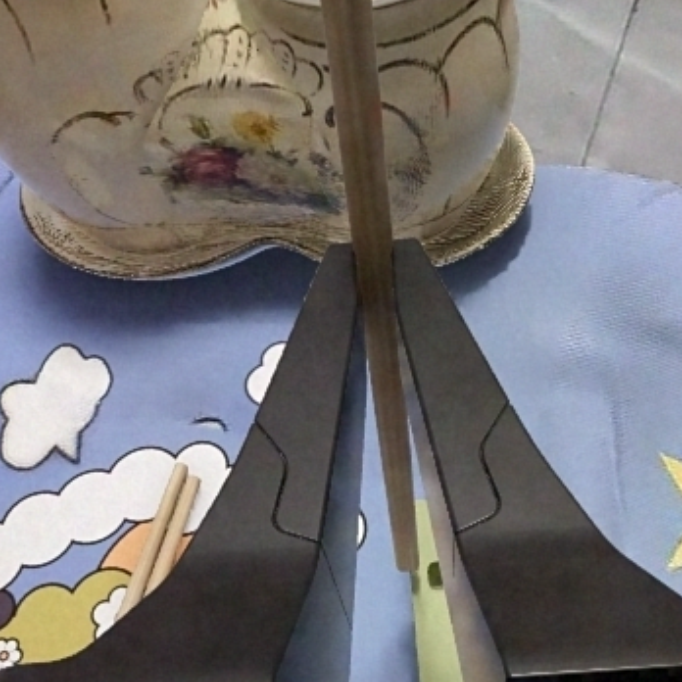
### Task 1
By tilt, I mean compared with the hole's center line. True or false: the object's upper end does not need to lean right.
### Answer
true
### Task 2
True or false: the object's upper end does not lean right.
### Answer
false
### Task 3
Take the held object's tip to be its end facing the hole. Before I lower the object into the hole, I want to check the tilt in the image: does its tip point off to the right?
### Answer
No
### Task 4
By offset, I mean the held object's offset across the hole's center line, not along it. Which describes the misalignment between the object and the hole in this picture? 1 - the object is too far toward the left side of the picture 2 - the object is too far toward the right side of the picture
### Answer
1
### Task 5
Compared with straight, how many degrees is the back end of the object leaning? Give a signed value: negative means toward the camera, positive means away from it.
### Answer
+2°
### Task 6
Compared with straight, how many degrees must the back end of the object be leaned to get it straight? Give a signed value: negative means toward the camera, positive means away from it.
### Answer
-2°
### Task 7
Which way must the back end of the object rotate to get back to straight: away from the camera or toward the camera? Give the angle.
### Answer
Toward the camera, 2°
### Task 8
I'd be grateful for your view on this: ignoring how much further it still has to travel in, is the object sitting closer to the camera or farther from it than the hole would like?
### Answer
farther
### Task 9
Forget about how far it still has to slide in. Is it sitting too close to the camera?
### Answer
No
